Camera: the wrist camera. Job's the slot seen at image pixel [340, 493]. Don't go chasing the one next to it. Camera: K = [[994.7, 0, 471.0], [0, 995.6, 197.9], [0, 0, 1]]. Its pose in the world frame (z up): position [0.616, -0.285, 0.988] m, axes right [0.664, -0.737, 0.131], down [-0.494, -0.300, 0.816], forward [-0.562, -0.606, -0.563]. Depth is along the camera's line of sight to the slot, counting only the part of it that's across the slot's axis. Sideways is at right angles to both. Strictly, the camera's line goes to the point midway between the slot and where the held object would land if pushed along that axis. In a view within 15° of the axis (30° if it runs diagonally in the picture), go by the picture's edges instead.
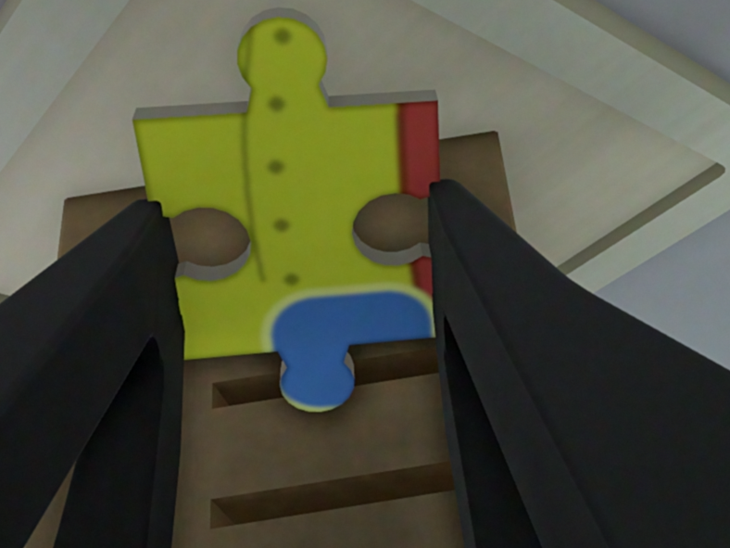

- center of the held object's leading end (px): (320, 404)
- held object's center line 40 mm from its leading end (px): (286, 87)
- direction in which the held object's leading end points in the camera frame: [0.01, 0.86, 0.51]
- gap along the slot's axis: 3 mm
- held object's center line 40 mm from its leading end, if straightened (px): (219, 217)

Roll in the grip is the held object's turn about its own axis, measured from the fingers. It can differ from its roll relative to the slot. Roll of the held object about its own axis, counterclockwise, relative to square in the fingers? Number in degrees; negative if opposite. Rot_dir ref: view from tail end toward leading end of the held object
0.5

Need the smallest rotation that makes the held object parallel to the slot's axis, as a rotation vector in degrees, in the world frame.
[18, -17, 7]

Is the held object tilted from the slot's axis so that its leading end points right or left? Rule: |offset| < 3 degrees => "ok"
left

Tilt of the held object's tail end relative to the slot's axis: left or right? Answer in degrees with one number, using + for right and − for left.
16.9

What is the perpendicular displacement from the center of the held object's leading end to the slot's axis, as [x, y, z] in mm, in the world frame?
[0.9, -0.8, 9.8]

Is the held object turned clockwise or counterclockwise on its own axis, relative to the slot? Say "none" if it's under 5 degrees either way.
none

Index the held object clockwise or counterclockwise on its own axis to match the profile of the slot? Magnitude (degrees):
clockwise, 1.4 degrees

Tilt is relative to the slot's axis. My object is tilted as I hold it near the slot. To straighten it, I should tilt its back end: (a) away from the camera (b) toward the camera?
b

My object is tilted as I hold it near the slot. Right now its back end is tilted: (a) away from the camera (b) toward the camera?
a

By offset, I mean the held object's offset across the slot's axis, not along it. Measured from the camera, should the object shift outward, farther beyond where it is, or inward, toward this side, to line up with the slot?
Inward
